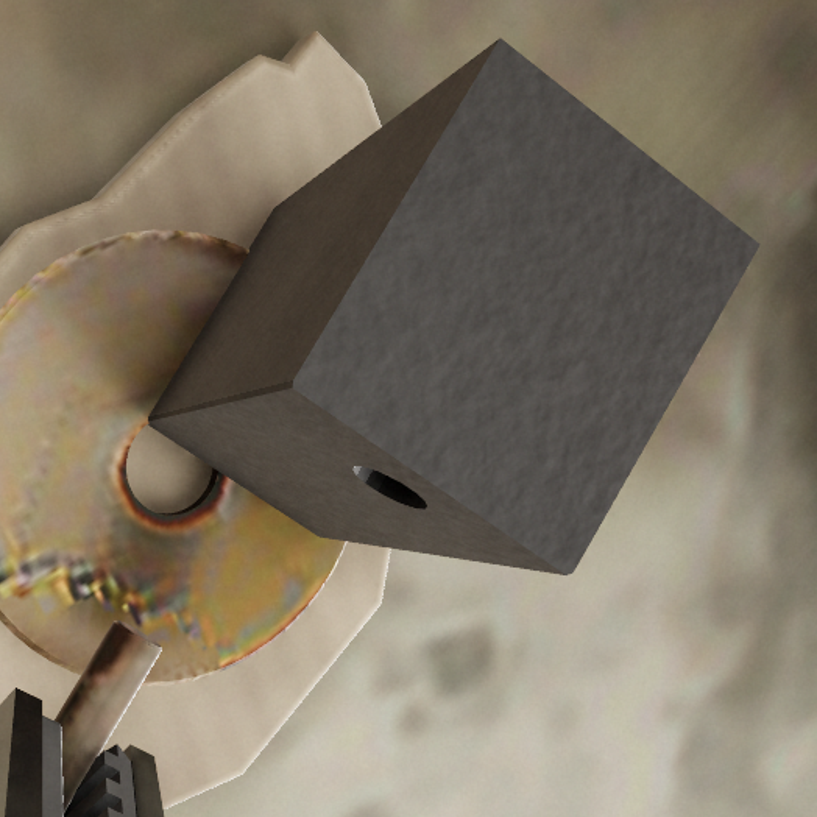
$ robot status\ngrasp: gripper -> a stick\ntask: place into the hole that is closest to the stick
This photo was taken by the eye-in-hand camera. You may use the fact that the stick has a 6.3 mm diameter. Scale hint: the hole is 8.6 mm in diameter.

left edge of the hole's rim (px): [352, 467]
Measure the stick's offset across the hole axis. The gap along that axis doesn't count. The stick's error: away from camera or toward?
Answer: Away from the camera.
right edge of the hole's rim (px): [426, 508]
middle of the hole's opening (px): [389, 487]
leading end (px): [139, 633]
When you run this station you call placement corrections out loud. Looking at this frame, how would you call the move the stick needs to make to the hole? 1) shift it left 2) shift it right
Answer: 2
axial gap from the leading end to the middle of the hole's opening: 27.3 mm
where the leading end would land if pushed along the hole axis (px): [261, 431]
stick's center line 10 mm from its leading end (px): [93, 708]
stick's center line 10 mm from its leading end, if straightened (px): [93, 709]
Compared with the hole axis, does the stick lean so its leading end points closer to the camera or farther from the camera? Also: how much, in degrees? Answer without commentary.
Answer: 5° closer
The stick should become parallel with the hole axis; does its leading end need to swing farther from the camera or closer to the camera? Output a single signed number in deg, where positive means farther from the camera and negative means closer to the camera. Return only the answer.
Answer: 5
